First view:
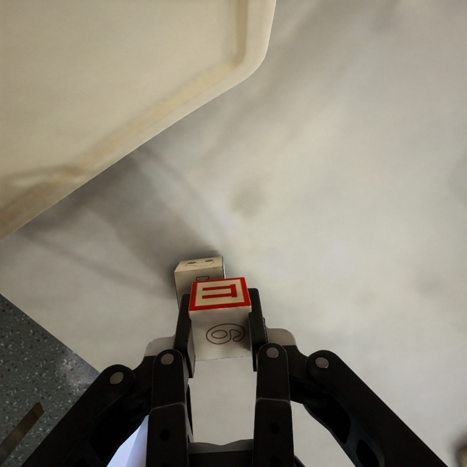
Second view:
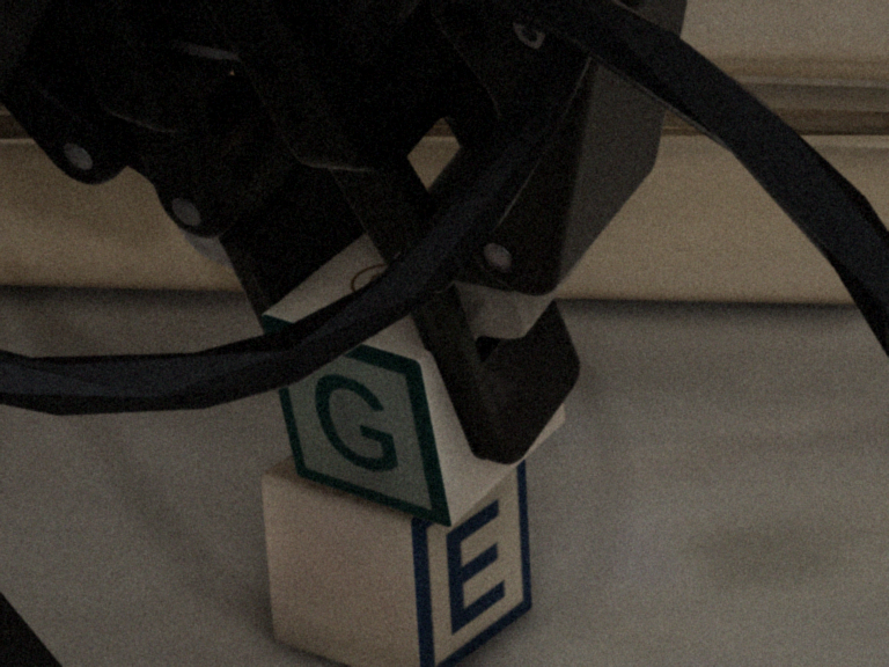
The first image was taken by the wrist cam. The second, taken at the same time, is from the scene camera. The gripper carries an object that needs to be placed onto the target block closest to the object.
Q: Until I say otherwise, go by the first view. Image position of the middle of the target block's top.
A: (201,293)
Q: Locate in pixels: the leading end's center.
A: (220,301)
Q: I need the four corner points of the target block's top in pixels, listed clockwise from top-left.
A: (172,272), (223,265), (229,314), (179,320)
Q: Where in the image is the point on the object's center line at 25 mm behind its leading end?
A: (221,328)
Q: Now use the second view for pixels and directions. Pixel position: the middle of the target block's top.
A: (392,457)
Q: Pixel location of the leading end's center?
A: (432,449)
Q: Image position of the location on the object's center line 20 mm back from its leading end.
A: (410,340)
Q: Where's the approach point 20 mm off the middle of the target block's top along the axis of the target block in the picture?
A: (385,339)
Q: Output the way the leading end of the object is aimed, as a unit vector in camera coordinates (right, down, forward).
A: [0.16, 0.82, 0.55]
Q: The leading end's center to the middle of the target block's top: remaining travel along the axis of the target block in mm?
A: 6.0 mm
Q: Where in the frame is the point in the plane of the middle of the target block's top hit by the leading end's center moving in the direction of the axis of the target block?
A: (434,484)
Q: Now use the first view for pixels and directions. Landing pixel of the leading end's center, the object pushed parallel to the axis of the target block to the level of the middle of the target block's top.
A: (220,298)
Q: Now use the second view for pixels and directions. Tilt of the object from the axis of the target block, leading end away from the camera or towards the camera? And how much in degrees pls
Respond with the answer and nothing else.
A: Away, 9°
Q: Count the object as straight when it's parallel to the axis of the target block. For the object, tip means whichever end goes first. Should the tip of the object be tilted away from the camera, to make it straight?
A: No
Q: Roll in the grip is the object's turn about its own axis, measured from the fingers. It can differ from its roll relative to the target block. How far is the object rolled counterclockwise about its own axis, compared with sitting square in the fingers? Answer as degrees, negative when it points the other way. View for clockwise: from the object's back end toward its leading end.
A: 0
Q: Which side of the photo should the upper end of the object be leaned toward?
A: The right.
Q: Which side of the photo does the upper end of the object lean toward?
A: The left.
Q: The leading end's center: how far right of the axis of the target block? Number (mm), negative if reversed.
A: 6.1
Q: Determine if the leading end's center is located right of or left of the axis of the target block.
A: Right
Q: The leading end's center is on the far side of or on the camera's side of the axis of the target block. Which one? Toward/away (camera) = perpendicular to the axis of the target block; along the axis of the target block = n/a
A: Camera's side
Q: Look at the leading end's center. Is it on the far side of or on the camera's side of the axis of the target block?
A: Camera's side
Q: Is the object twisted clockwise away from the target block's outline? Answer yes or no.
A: Yes
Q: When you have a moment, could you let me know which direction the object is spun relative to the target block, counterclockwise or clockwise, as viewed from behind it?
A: Clockwise
